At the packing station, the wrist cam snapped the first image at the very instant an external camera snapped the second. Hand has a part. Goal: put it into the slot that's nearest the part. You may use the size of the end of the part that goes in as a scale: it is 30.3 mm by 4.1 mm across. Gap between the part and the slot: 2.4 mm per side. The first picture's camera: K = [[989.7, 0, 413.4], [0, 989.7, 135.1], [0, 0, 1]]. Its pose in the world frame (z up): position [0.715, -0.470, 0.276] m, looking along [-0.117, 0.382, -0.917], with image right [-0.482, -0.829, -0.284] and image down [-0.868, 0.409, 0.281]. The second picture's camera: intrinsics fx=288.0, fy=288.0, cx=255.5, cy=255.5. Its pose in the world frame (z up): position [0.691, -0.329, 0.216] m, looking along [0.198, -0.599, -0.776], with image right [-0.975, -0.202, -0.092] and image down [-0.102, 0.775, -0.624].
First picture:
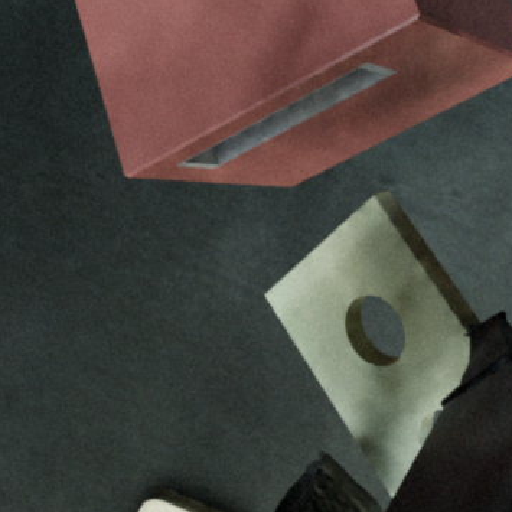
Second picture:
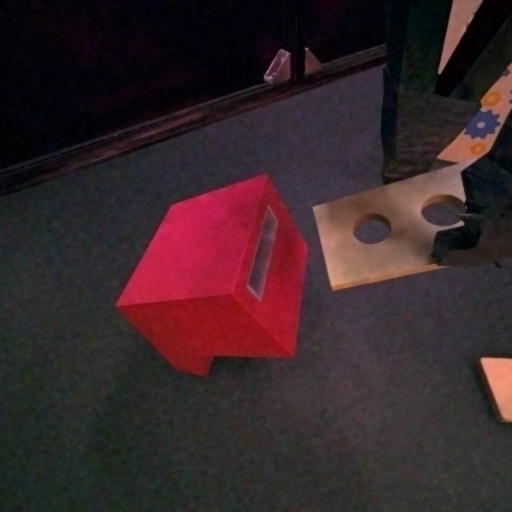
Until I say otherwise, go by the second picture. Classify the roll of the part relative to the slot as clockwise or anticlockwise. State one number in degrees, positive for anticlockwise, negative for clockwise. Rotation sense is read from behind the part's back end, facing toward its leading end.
14

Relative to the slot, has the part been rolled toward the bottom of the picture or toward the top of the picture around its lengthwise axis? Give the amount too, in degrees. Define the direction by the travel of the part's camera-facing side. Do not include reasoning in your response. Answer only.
down, 14°

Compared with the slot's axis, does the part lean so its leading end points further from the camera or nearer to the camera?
nearer

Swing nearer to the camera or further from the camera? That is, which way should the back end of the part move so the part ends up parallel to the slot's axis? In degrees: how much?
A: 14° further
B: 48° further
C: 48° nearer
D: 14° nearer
D

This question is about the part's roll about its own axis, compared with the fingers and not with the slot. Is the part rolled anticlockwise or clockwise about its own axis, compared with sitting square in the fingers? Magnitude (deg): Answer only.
anticlockwise, 13°

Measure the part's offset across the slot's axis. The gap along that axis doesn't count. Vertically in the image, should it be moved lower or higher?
Higher

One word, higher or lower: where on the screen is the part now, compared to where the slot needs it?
lower

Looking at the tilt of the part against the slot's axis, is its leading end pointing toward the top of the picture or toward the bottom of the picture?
down
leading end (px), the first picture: (323, 243)
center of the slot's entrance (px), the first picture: (284, 119)
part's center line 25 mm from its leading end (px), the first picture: (413, 380)
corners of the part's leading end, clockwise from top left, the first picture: (263, 294), (372, 193), (389, 187), (280, 287)
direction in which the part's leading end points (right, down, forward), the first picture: [-0.56, -0.80, 0.22]
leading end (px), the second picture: (321, 246)
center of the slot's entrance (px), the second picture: (264, 249)
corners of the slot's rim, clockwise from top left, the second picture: (267, 207), (277, 223), (261, 298), (248, 283)
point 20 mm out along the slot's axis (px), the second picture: (318, 239)
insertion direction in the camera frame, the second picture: [-0.86, 0.15, 0.48]
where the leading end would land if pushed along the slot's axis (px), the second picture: (266, 255)
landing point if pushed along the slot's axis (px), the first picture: (284, 124)
